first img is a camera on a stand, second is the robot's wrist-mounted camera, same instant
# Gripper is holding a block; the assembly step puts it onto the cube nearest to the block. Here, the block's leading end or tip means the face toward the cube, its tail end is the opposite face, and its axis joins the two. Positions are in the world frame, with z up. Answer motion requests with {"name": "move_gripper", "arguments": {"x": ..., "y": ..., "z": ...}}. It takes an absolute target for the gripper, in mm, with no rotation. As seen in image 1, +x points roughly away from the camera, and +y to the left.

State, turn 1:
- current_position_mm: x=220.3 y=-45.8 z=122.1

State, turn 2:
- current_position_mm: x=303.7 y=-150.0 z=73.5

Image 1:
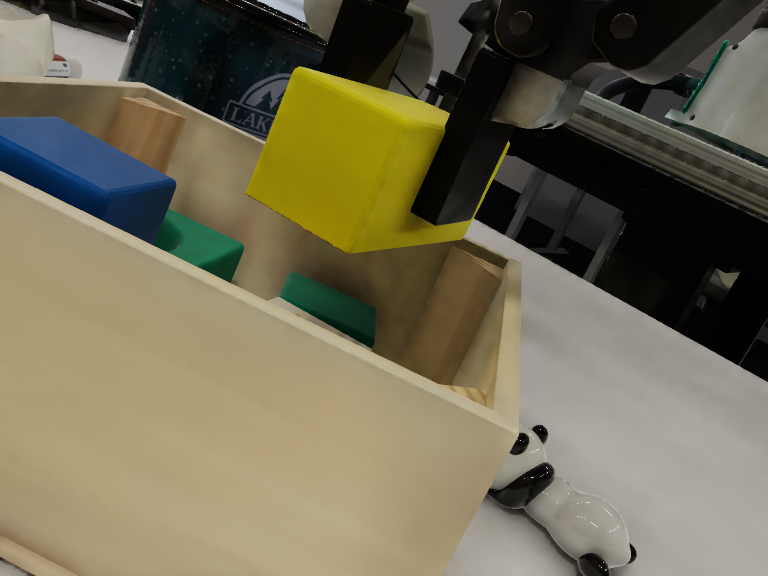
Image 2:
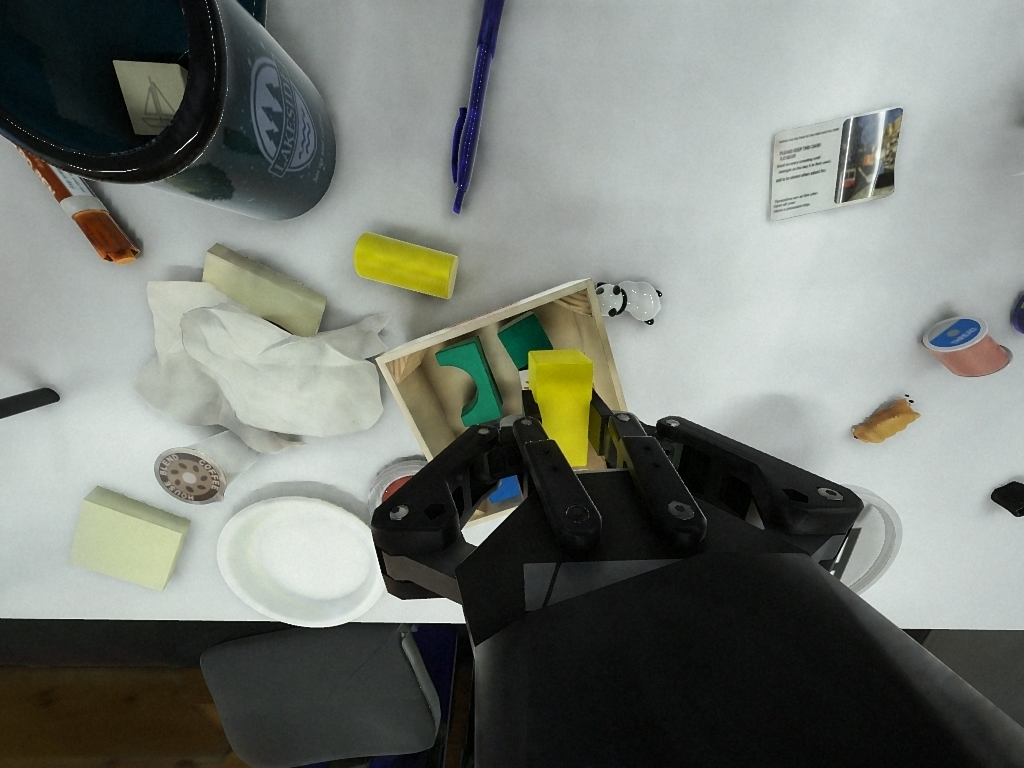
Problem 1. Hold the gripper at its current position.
{"name": "move_gripper", "arguments": {"x": 303.7, "y": -150.0, "z": 73.5}}
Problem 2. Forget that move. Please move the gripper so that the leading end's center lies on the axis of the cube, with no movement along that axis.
{"name": "move_gripper", "arguments": {"x": 301.6, "y": -147.0, "z": 73.5}}
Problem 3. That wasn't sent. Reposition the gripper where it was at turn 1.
{"name": "move_gripper", "arguments": {"x": 220.3, "y": -45.8, "z": 122.1}}
